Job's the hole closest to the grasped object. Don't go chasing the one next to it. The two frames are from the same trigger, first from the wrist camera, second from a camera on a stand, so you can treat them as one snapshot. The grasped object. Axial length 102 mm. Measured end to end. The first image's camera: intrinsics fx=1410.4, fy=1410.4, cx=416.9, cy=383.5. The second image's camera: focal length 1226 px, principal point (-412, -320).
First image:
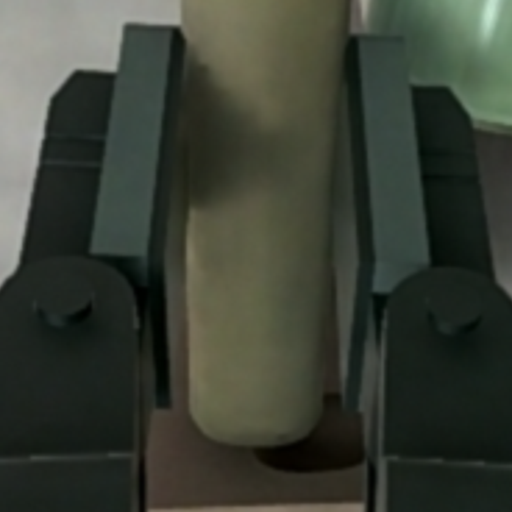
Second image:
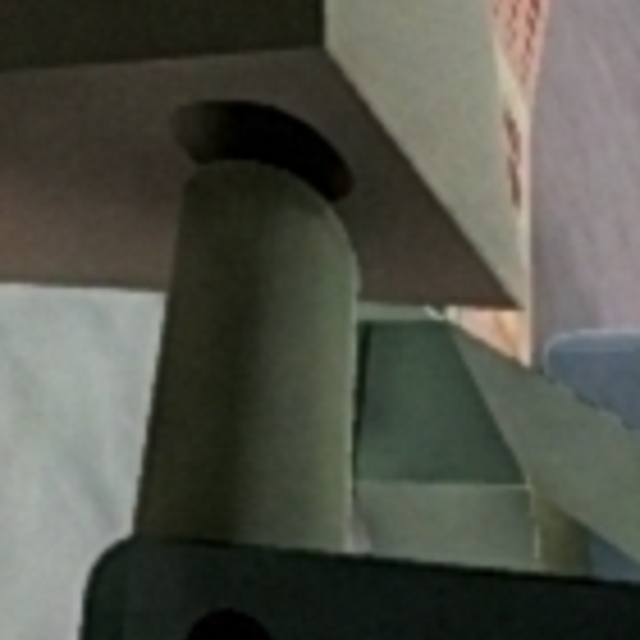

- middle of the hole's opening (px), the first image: (318, 432)
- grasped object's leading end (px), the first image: (256, 412)
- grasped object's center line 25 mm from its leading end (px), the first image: (259, 277)
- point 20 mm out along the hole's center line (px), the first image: (306, 328)
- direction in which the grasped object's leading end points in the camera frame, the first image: [-0.10, 0.69, 0.72]
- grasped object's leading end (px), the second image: (269, 213)
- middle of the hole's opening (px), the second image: (259, 153)
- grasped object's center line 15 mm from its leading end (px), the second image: (256, 352)
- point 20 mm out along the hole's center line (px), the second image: (255, 359)
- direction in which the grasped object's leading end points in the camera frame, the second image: [0.46, -0.58, 0.68]
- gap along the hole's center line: 1.4 mm
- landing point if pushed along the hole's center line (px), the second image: (269, 200)
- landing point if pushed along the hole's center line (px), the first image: (257, 419)

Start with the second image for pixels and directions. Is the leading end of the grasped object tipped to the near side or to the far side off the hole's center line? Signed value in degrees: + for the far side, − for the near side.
+6.1

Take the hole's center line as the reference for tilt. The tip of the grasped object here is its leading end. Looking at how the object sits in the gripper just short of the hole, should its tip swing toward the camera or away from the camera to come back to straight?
Its tip should swing 6.1° toward the camera.

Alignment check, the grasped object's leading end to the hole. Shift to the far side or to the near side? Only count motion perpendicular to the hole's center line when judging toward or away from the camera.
near side

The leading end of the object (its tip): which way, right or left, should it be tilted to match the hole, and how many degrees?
Left, 3.4°

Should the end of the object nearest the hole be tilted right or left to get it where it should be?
left

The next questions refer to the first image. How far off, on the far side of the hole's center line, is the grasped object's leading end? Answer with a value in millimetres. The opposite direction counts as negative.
+3.9

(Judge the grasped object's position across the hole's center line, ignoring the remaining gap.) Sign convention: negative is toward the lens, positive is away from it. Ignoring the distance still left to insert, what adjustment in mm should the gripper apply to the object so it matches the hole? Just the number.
-3.9
